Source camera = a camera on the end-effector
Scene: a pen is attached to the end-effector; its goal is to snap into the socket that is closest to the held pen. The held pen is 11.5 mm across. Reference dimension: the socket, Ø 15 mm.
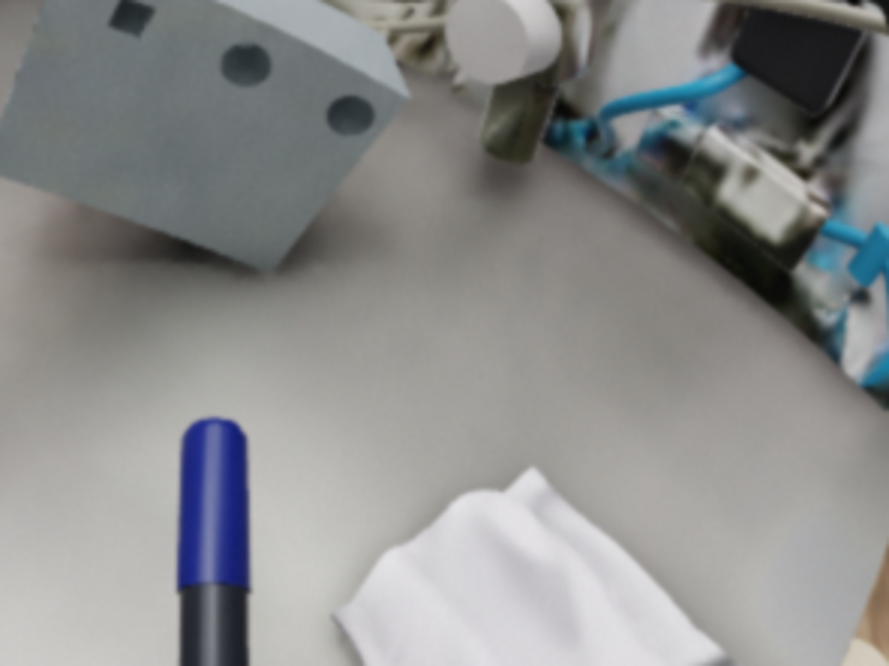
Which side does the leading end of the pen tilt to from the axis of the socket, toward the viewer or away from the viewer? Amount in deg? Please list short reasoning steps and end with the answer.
Leading end at (214, 430)
30 mm back along its center line: (213, 605)
If it were straight, that would be at (211, 595)
The difference has a component of 11.5 px away from the viewer
At about 2.55 px/mm, that's 11.5 / 2.55 = 4.5 mm
Its tail end leans asin(4.5 / 30) = 9° that way, so its leading end points toward the viewer
Answer: Toward, 9 degrees

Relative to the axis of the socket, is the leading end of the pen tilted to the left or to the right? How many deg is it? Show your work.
Leading end at (214, 430)
30 mm back along its center line: (213, 605)
If it were straight, that would be at (211, 595)
The difference has a component of 1.5 px to the right
At about 6.65 px/mm, that's 1.5 / 6.65 = 0.2 mm
Its tail end leans asin(0.2 / 30) = 0° that way
Answer: 0 degrees

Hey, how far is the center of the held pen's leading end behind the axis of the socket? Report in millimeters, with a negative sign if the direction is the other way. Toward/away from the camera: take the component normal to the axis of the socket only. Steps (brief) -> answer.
Leading end at (214, 430), socket at (246, 65)
Gap along the axis ≈ 133.6 mm
Pushed straight in, it lands at (223, 74)
Its miss has a component of 9.5 px away from the viewer
Scale that way ≈ 2.87 px/mm
Offset = 9.5 / 2.87 = 3.3 mm
Answer: 3.3
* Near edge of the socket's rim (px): (246, 43)
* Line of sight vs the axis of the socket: 25 degrees
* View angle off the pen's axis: 63 degrees
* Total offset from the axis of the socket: 7.4 mm
